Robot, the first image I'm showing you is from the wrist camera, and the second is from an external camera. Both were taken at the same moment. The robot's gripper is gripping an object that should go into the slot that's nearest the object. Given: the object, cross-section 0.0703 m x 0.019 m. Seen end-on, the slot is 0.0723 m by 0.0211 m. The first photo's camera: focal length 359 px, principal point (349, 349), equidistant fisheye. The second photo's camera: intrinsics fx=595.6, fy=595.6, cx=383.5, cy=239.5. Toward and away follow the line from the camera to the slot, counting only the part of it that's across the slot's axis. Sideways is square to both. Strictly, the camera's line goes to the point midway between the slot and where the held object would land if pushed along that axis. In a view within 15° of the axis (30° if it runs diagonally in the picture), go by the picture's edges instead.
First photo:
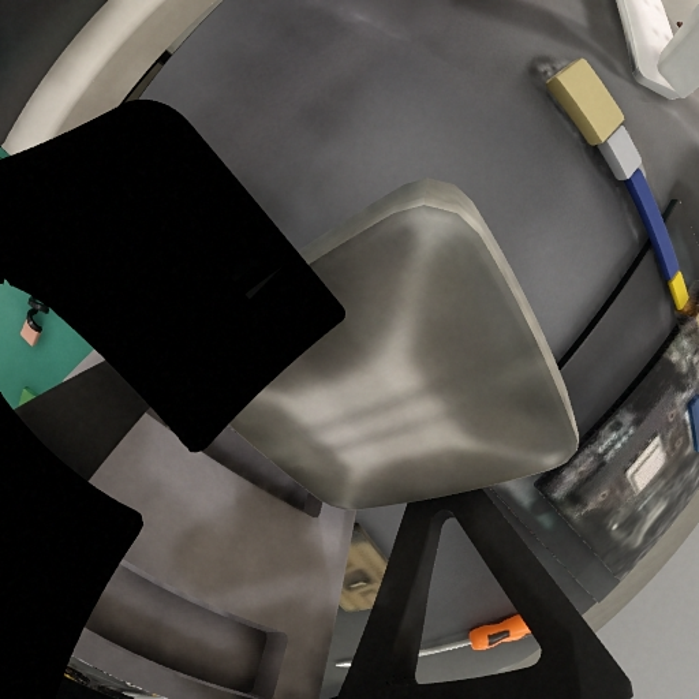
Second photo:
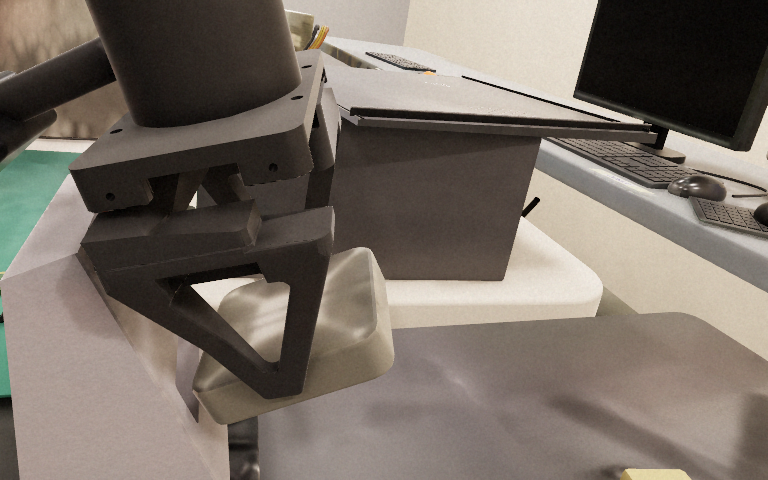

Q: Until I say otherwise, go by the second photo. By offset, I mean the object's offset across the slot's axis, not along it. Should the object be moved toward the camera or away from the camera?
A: away from the camera
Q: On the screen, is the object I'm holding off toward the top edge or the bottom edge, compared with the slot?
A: bottom
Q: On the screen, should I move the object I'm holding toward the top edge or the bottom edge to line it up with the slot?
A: top
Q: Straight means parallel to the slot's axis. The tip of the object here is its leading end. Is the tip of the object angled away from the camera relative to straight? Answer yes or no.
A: yes
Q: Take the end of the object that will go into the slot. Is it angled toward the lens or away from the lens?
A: Away from the lens
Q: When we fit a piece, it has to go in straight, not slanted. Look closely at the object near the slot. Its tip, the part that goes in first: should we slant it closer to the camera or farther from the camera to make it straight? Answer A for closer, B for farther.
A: A
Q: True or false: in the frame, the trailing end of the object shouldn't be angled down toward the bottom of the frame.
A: True
